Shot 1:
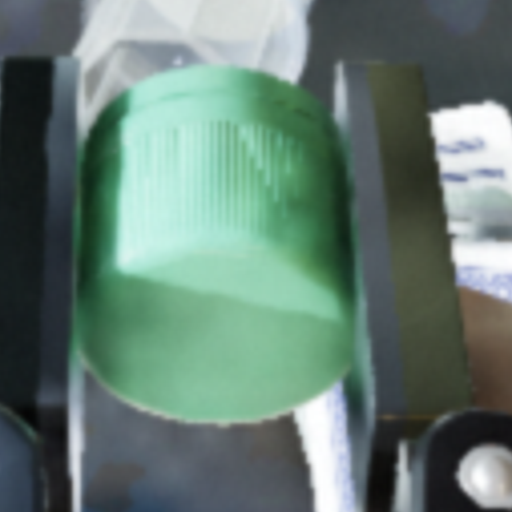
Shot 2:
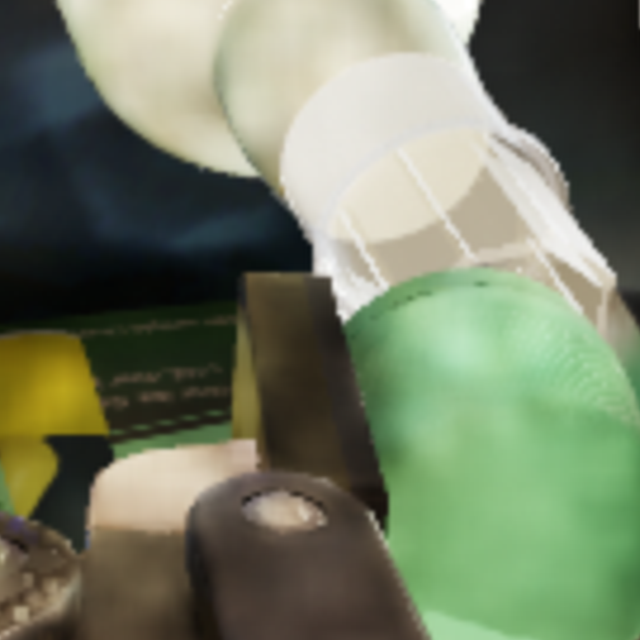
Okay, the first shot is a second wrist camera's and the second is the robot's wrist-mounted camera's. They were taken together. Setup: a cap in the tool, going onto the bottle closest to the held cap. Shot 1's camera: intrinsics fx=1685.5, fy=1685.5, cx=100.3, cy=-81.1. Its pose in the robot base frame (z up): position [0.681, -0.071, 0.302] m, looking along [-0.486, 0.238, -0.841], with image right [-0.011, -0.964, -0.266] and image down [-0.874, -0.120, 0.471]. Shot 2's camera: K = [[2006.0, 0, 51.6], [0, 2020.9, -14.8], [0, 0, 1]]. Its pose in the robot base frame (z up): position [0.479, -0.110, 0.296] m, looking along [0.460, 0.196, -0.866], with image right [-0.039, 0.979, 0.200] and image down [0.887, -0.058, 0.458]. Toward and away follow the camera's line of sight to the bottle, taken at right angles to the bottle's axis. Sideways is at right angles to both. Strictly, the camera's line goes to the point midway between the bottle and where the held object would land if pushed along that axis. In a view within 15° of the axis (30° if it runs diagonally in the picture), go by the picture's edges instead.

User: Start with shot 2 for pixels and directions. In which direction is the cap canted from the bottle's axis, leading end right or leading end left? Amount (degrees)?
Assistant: Right, 6 degrees

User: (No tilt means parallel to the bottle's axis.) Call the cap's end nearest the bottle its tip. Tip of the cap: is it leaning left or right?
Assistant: Right.

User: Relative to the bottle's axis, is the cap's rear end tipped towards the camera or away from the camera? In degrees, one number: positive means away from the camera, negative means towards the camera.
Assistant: -15

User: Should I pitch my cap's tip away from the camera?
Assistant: No.

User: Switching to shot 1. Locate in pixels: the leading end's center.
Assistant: (214, 160)

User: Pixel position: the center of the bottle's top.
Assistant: (160, 112)

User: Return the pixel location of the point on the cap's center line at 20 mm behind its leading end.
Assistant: (218, 332)

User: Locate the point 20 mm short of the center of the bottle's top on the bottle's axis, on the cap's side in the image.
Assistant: (107, 239)

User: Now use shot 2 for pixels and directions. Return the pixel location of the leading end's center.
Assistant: (462, 405)

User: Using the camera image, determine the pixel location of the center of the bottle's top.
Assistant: (508, 336)

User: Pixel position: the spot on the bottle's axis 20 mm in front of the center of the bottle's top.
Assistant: (611, 495)

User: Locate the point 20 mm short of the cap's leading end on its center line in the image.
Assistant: (509, 547)

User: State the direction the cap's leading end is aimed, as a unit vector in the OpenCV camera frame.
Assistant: [0.03, -0.31, 0.95]

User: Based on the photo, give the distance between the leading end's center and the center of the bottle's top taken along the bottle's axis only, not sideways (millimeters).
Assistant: 7 mm

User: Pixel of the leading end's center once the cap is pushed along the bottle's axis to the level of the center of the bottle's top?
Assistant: (430, 351)

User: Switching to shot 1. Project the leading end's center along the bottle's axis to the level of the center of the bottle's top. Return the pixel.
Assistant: (229, 116)

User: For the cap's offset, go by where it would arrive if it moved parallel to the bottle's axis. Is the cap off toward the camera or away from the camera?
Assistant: toward the camera
